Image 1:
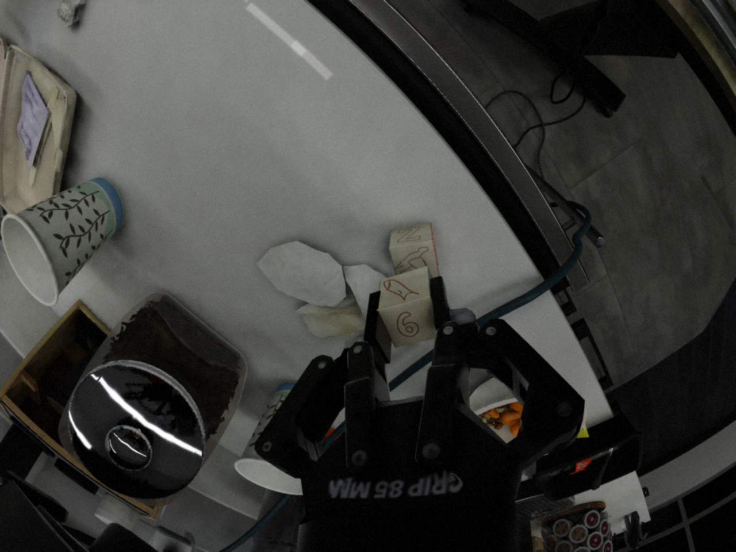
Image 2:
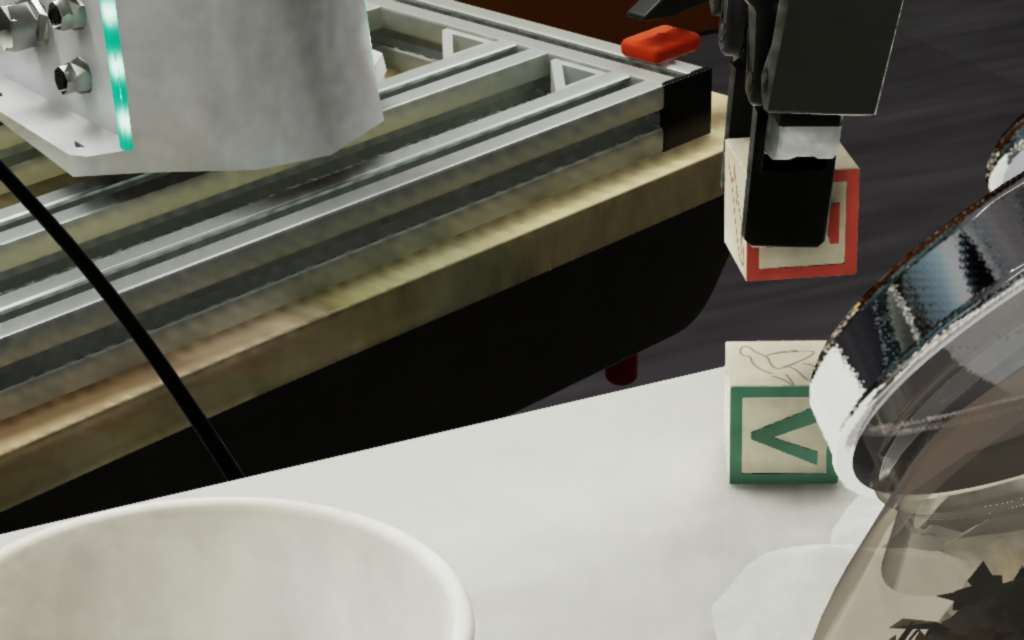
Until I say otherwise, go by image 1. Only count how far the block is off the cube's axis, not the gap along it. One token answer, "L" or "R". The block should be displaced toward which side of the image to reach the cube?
R
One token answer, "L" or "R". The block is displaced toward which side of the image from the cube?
L
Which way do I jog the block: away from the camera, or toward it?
toward
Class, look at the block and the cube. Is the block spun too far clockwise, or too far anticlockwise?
anticlockwise
